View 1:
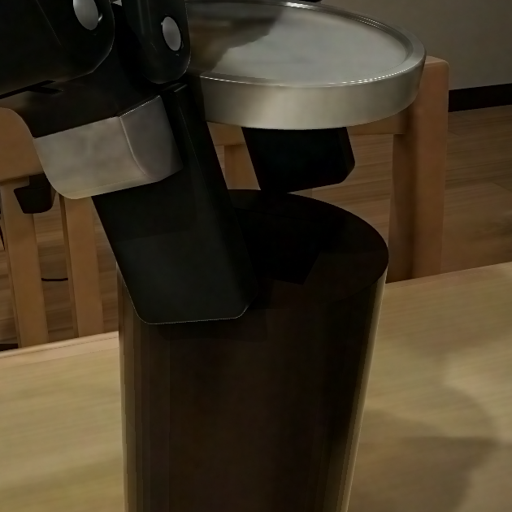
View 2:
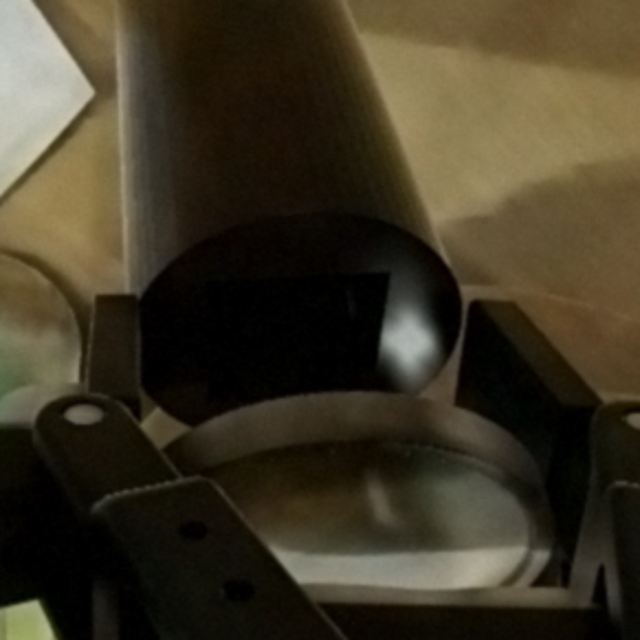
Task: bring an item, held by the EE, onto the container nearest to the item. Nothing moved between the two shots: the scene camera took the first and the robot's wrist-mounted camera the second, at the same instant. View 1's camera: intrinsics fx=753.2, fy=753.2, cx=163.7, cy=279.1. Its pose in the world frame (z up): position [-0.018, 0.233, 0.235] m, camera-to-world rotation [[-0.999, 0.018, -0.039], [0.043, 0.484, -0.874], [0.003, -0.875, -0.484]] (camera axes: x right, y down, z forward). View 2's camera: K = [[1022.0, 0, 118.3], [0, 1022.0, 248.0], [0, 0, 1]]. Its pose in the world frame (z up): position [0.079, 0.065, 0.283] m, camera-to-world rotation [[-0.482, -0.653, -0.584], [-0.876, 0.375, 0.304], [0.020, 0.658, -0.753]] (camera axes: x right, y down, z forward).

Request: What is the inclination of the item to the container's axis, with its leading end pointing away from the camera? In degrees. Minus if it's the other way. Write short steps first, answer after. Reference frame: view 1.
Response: If it were straight, the item would be seen about 77° from end-on
It's seen about 73° from end-on
Its tail end leans 77 - 73 = 4° towards the camera, so its leading end points away from the camera
Final answer: 4
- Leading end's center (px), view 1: x=256, y=71
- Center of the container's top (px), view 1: x=250, y=239
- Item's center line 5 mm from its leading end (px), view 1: x=259, y=43
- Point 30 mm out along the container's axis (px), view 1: x=260, y=91
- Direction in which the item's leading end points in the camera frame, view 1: [-0.04, 0.84, 0.54]
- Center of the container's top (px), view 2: x=293, y=340
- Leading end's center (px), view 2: x=328, y=514
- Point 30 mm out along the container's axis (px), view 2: x=325, y=495
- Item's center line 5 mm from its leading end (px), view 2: x=332, y=547
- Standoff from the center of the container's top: 33.7 mm
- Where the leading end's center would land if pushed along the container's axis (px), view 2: x=292, y=337
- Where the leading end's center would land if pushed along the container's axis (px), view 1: x=246, y=239
